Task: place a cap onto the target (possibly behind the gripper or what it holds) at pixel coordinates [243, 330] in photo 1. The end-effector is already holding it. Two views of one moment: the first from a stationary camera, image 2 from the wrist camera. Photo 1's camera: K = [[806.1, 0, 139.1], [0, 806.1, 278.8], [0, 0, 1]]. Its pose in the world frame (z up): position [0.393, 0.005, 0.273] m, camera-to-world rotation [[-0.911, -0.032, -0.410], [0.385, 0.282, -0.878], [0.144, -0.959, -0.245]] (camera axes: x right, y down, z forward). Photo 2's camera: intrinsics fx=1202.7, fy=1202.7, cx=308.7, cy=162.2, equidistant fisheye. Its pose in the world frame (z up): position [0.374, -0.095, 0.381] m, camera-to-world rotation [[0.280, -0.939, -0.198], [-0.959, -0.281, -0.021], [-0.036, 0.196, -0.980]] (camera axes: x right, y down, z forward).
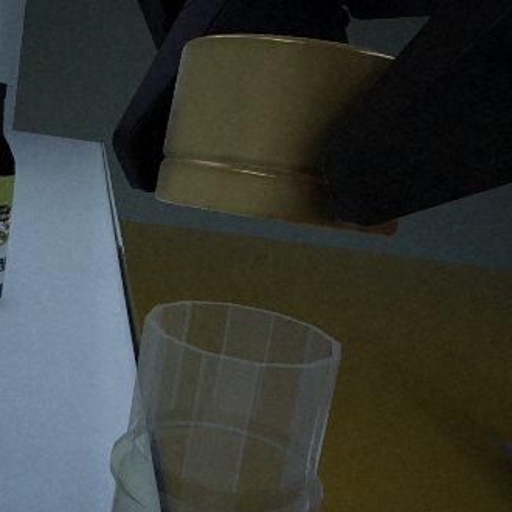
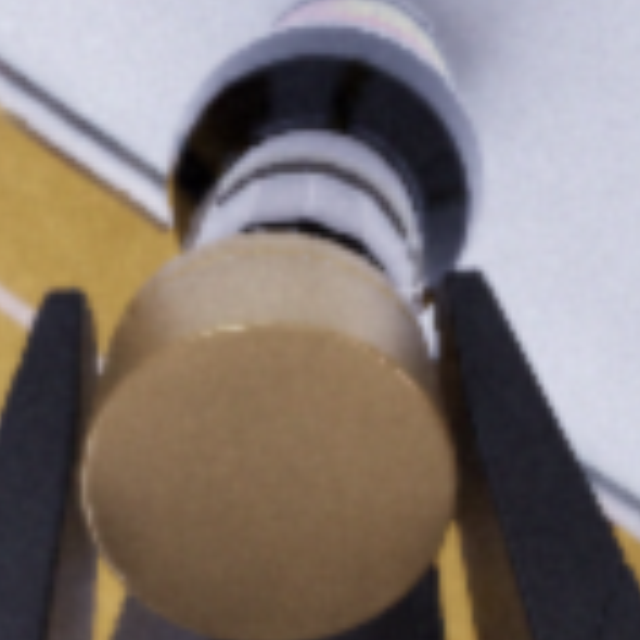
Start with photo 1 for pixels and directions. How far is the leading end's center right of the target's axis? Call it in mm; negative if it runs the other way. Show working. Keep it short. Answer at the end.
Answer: Leading end at (273, 217), target at (243, 330)
Gap along the axis ≈ 19.3 mm
Pushed straight on, it lands at (251, 333)
Its miss has a component of 8.4 px right
Scale that way ≈ 6.22 px/mm
Offset = 8.4 / 6.22 = 1.4 mm
Answer: 1.4
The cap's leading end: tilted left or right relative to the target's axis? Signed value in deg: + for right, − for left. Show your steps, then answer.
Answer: Leading end at (273, 217)
20 mm back along its center line: (294, 87)
If it were straight, that would be at (297, 86)
The difference has a component of 2.8 px left
At about 6.68 px/mm, that's 2.8 / 6.68 = 0.4 mm
Its tail end leans asin(0.4 / 20) = 1° that way, so its leading end points right
Answer: 1
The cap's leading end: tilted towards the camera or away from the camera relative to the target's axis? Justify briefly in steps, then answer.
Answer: If it were straight, the cap would be seen about 82° from end-on
It's seen about 89° from end-on
Its tail end leans 89 - 82 = 7° away from the camera, so its leading end points towards the camera
Answer: towards
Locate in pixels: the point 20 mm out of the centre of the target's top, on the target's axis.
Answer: (265, 210)
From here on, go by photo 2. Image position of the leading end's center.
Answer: (269, 386)
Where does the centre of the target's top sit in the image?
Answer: (292, 329)
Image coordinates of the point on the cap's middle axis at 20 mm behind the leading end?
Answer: (276, 477)
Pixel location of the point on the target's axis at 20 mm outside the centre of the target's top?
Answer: (283, 387)
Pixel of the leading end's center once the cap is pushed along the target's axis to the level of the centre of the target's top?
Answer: (279, 330)
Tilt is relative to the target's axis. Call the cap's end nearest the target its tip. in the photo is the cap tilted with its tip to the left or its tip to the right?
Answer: left
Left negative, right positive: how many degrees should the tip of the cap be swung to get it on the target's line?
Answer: 6°
